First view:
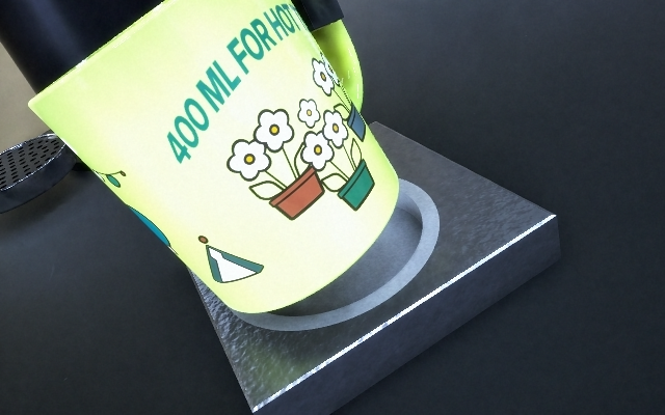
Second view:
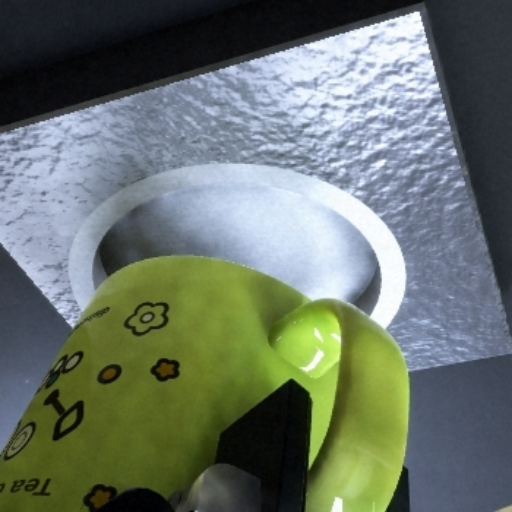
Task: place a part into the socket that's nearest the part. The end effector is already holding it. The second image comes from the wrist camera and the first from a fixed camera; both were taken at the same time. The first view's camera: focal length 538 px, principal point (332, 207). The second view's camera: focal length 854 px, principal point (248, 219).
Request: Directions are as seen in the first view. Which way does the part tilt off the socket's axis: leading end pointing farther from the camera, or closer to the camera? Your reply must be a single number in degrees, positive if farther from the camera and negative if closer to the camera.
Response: -6
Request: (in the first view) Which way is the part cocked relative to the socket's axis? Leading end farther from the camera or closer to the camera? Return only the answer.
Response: Closer
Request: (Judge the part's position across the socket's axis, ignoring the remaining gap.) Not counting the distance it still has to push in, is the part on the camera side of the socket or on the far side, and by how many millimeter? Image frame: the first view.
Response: On the camera side, 11.8 mm.
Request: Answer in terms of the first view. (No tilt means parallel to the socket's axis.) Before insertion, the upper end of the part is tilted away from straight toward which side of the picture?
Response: Left
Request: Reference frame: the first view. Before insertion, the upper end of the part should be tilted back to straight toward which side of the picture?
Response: Right
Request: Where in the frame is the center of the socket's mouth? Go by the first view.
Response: (325, 241)
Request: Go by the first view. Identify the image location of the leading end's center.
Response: (306, 230)
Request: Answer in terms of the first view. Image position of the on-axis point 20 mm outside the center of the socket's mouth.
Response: (310, 204)
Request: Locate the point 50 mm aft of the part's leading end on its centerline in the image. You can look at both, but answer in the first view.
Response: (229, 132)
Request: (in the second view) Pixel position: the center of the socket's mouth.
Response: (236, 287)
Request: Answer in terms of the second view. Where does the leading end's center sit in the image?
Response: (222, 359)
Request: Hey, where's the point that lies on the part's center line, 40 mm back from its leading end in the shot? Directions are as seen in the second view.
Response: (177, 476)
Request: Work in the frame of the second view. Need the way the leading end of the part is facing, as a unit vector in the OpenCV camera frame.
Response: [0.26, -0.64, 0.72]
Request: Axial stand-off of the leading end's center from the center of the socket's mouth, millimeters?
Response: 16.8 mm
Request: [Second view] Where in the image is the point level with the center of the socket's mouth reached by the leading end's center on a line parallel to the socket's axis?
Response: (225, 313)
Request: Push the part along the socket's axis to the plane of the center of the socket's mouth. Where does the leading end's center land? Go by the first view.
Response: (320, 261)
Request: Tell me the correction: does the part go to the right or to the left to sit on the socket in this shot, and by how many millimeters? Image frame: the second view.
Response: To the right, 3.0 millimeters
